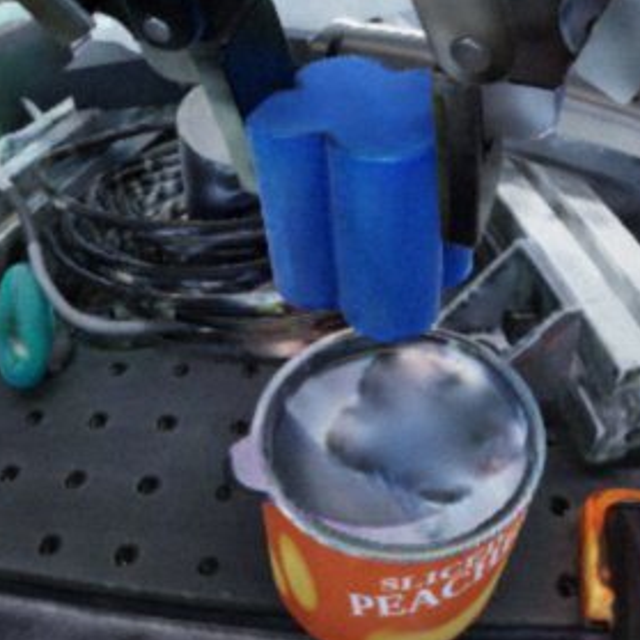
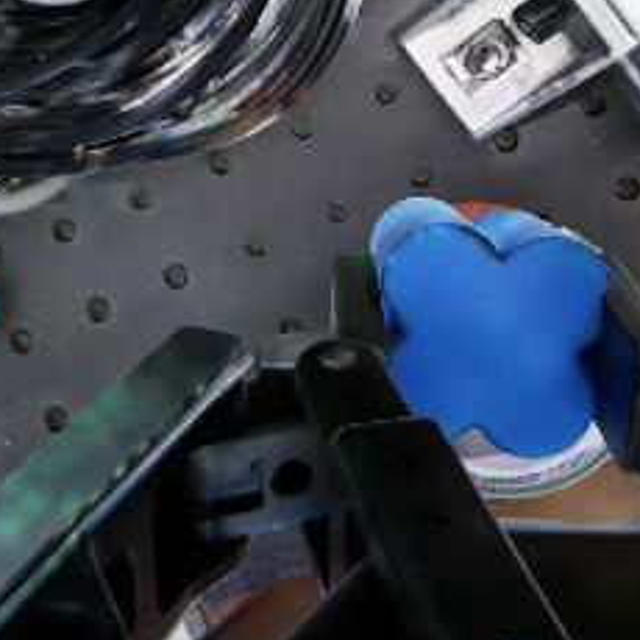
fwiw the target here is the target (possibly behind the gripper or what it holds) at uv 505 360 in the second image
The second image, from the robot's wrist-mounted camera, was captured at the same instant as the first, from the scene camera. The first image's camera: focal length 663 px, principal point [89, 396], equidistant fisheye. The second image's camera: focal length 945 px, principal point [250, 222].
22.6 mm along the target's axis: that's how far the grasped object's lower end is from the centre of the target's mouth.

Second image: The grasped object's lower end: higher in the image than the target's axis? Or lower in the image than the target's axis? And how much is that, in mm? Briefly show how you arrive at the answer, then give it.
Leading end at [456, 292], target at [505, 360]
Gap along the axis ≈ 22.6 mm
Pushed straight in, it lands at [442, 275]
Its miss has a component of 83.2 px toward the top of the picture
Scale that way ≈ 4.37 px/mm
Offset = 83.2 / 4.37 = 19.0 mm
Answer: 19.0 mm higher

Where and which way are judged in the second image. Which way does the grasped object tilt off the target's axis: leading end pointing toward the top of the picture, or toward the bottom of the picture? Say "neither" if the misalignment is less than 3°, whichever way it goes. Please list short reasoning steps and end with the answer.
Leading end at [456, 292]
30 mm back along its center line: [479, 328]
If it were straight, that would be at [479, 322]
The difference has a component of 6.0 px toward the bottom of the picture
At about 5.78 px/mm, that's 6.0 / 5.78 = 1.0 mm
Its tail end leans asin(1.0 / 30) = 2° that way, so its leading end points toward the top of the picture
Answer: neither

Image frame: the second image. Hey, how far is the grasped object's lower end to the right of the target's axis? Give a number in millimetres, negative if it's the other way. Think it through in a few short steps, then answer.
Leading end at [456, 292], target at [505, 360]
Gap along the axis ≈ 22.6 mm
Pushed straight in, it lands at [442, 275]
Its miss has a component of 64.9 px left
Scale that way ≈ 4.5 px/mm
Offset = 64.9 / 4.5 = 14.4 mm
Answer: -14.4
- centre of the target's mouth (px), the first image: [399, 424]
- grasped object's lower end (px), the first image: [374, 270]
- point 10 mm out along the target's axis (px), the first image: [402, 392]
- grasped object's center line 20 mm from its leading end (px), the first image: [370, 191]
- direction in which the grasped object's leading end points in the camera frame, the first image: [0.31, 0.64, 0.70]
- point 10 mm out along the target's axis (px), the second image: [514, 371]
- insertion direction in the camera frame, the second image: [0.08, -0.10, 0.99]
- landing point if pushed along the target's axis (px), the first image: [374, 346]

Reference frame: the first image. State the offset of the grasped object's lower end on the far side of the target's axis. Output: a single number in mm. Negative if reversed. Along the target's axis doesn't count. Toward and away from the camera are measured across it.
23.0
